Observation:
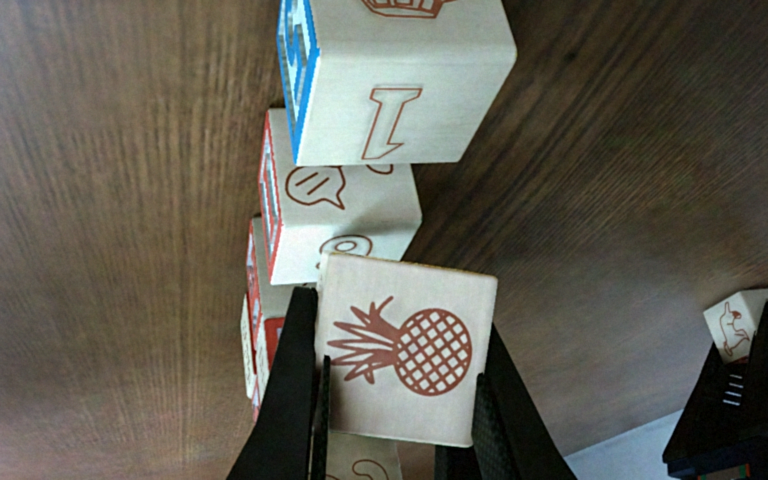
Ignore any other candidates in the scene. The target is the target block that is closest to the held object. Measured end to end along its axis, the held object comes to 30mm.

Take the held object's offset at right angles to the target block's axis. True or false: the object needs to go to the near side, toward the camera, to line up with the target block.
False

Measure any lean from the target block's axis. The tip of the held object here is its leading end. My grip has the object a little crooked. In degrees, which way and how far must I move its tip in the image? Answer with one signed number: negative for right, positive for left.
18.9°

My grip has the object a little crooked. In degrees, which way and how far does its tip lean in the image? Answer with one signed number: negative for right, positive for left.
-18.9°

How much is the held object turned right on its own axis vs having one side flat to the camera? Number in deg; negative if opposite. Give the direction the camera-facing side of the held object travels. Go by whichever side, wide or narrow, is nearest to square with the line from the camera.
9.3

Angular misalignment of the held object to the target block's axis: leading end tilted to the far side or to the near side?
Near side

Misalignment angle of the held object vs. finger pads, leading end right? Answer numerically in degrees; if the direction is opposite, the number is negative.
0.5

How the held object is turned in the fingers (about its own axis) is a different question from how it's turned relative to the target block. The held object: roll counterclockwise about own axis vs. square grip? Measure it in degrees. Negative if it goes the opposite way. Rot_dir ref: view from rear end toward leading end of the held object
3.3

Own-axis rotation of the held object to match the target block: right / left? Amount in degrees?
Right, 5.7°

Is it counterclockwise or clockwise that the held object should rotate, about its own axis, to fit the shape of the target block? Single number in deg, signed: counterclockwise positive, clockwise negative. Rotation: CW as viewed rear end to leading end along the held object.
-5.7

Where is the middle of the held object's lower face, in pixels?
[402, 261]

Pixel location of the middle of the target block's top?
[342, 255]

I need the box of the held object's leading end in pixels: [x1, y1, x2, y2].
[321, 249, 501, 277]

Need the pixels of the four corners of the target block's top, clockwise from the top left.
[281, 227], [425, 220], [391, 278], [268, 287]

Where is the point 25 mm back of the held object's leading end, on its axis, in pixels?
[383, 392]

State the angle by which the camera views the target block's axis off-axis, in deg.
65.7°

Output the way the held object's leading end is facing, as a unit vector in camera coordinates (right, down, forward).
[0.15, -0.99, 0.02]

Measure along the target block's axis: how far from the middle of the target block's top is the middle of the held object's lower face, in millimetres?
11.6 mm

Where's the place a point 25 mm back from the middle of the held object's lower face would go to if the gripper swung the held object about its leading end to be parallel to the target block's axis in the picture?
[429, 390]

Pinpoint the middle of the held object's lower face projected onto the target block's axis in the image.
[350, 304]

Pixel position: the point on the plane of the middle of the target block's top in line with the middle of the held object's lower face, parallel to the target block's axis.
[392, 208]

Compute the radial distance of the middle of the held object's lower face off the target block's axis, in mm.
21.5 mm
